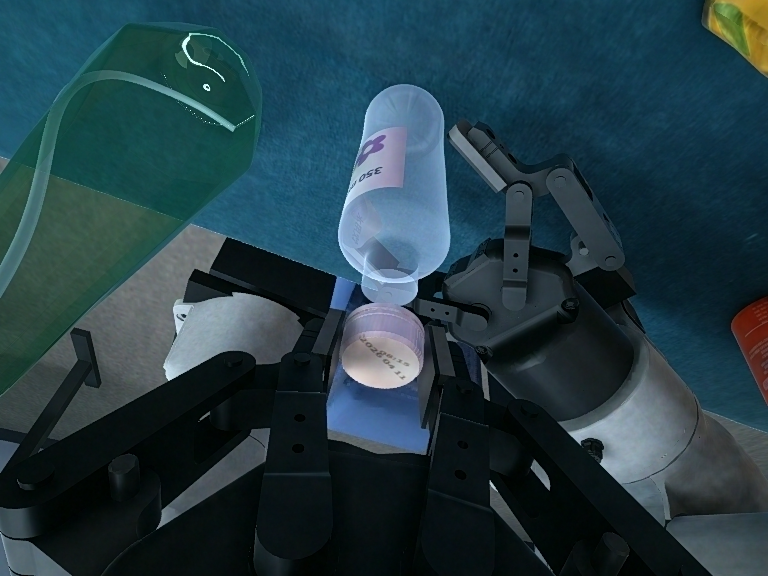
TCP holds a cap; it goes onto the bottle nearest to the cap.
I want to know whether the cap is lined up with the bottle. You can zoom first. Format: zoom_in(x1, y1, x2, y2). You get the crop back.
zoom_in(320, 230, 490, 400)
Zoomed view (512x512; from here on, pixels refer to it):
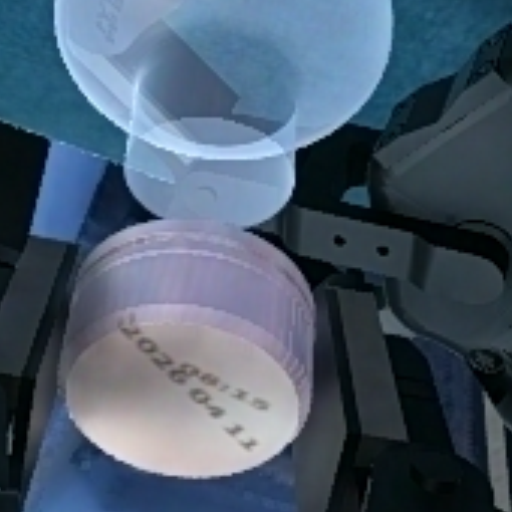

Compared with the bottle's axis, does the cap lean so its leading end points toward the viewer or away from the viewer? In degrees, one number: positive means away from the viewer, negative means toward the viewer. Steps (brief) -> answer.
If it were straight, the cap would be seen about 55° from end-on
It's seen about 46° from end-on
Its tail end leans 55 - 46 = 9° toward the viewer, so its leading end points away from the viewer
=> 9

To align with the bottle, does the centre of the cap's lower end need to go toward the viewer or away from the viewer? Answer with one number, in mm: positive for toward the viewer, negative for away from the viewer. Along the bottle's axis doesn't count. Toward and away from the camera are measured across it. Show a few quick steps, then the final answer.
Leading end at (193, 308), bottle at (208, 177)
Gap along the axis ≈ 22.5 mm
Pushed straight on, it lands at (207, 184)
Its miss has a component of 7.5 px away from the viewer
Scale that way ≈ 4.47 px/mm
Offset = 7.5 / 4.47 = 1.7 mm
=> 1.7

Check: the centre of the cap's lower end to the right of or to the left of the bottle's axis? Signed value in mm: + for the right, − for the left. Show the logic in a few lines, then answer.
Leading end at (193, 308), bottle at (208, 177)
Gap along the axis ≈ 22.5 mm
Pushed straight on, it lands at (207, 184)
Its miss has a component of 0.7 px to the left
Scale that way ≈ 6.79 px/mm
Offset = 0.7 / 6.79 = 0.1 mm
=> -0.1
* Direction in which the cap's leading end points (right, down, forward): [0.10, -0.63, 0.77]
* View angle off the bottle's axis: 49°
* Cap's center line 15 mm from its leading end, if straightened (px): (182, 404)
